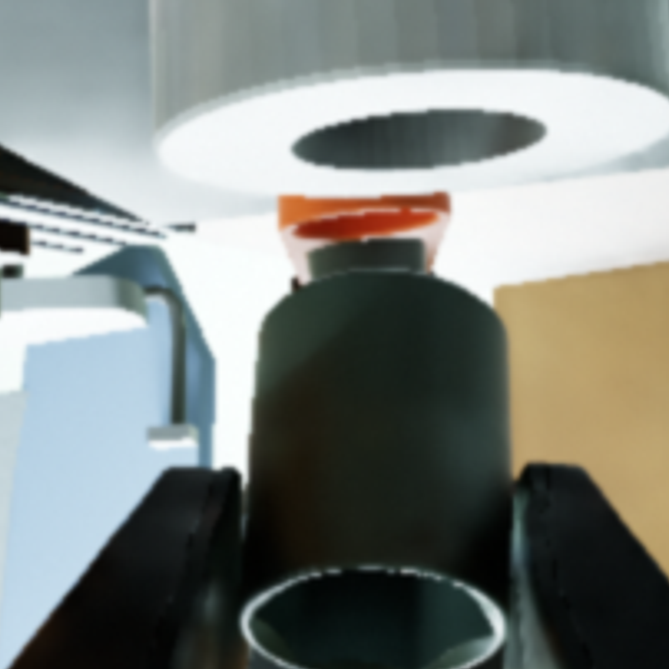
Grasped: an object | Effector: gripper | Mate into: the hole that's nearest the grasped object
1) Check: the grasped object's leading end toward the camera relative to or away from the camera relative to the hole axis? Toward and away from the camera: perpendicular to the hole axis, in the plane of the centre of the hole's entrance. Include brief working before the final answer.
Leading end at (383, 335), hole at (418, 142)
Gap along the axis ≈ 14.2 mm
Pushed straight in, it lands at (369, 121)
Its miss has a component of 24.4 px toward the camera
Scale that way ≈ 3.42 px/mm
Offset = 24.4 / 3.42 = 7.1 mm
Answer: toward
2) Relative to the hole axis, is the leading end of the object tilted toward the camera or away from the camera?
away
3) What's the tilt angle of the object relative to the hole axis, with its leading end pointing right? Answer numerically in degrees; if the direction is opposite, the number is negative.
4
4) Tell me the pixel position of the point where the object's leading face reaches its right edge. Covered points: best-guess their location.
(508, 334)
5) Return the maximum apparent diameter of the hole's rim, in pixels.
257 px
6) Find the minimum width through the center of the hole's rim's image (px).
59 px
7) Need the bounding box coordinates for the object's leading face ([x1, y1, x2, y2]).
[258, 263, 507, 400]
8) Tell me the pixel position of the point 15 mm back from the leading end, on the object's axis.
(376, 558)
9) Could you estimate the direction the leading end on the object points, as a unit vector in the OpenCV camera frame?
[0.01, -0.71, 0.70]
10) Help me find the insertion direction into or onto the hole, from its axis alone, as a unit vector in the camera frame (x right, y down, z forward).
[-0.07, -0.95, 0.31]
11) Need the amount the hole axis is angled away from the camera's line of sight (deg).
77 deg
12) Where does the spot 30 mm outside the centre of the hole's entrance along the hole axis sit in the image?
(453, 589)
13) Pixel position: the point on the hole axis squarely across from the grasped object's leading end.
(434, 344)
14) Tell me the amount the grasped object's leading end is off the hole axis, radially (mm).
7.9 mm
